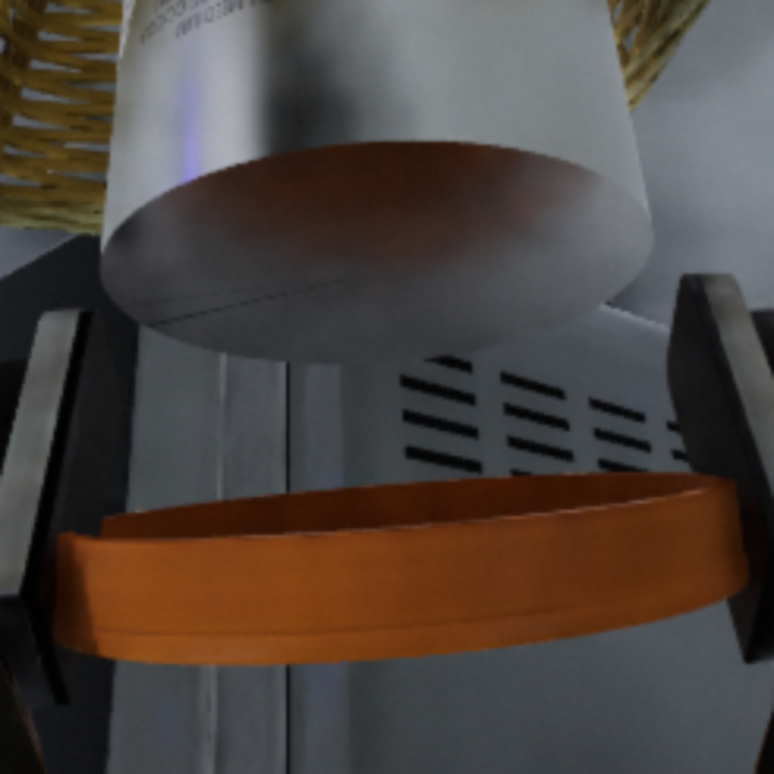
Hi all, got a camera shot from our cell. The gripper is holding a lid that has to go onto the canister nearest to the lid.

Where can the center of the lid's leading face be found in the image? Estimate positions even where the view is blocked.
(398, 500)
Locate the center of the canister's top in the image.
(380, 271)
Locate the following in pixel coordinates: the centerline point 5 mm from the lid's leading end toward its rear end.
(401, 548)
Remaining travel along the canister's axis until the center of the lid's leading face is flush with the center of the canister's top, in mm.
29.0 mm
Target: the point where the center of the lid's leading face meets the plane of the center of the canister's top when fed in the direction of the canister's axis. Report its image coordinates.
(385, 260)
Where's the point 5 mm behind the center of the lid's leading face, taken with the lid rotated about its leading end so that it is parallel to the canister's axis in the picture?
(400, 547)
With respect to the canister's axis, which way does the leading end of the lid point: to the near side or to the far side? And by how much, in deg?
16.2 degrees to the near side
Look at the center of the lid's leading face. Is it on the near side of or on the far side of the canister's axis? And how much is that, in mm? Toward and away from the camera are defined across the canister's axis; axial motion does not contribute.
3.6 mm to the near side
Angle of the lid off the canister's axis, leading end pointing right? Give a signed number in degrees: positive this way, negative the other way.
-0.3
